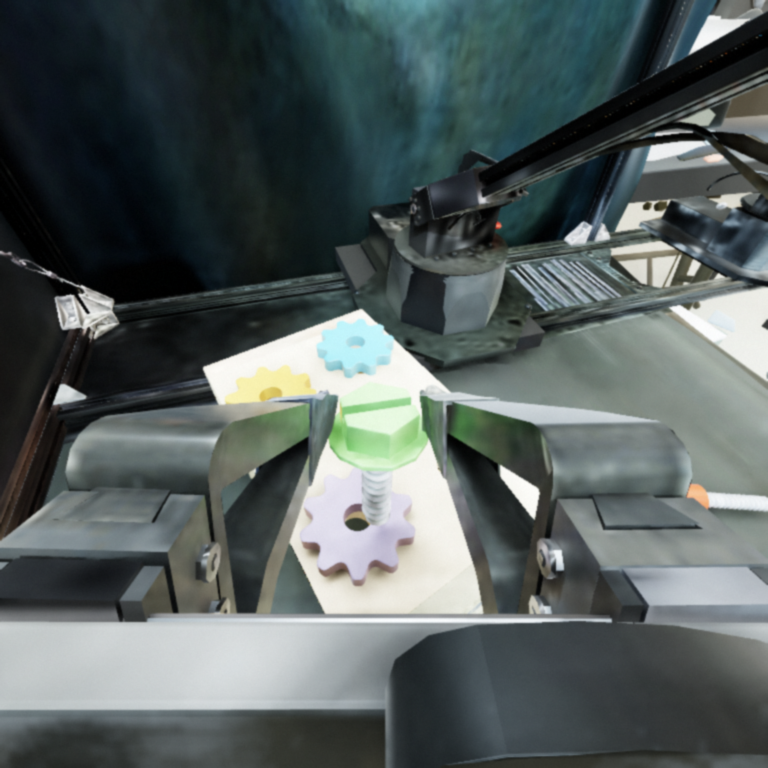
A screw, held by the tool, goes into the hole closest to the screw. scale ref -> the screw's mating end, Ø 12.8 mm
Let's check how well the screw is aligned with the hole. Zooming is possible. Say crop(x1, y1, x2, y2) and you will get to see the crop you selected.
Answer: crop(310, 420, 470, 580)
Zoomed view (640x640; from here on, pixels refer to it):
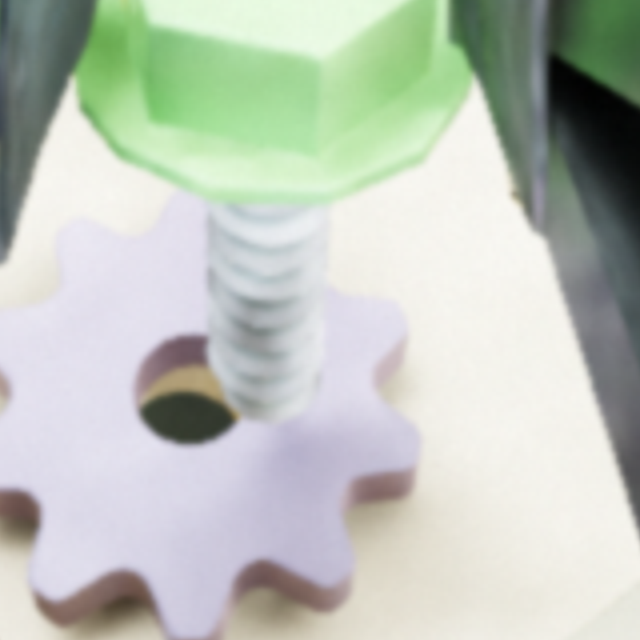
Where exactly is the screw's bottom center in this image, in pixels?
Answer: (269, 378)
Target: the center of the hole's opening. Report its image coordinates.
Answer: (191, 387)
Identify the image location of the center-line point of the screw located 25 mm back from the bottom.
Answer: (274, 221)
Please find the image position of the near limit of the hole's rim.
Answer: (192, 444)
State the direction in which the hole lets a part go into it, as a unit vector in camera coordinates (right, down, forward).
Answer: [-0.01, 0.70, 0.72]
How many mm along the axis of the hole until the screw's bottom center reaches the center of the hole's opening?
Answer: 16.4 mm
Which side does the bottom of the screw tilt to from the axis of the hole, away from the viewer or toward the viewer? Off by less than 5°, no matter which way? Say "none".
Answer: toward
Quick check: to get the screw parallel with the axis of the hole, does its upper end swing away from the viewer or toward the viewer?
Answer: toward
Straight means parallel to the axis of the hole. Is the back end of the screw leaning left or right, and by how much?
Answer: Right, 2°
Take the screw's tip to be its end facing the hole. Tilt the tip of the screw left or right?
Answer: Right
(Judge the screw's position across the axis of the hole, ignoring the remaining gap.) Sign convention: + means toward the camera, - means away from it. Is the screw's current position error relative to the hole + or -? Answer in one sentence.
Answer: The error is +.
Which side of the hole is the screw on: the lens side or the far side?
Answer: the lens side
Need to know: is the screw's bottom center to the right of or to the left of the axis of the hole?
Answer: right
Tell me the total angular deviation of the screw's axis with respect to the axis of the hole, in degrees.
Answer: 9
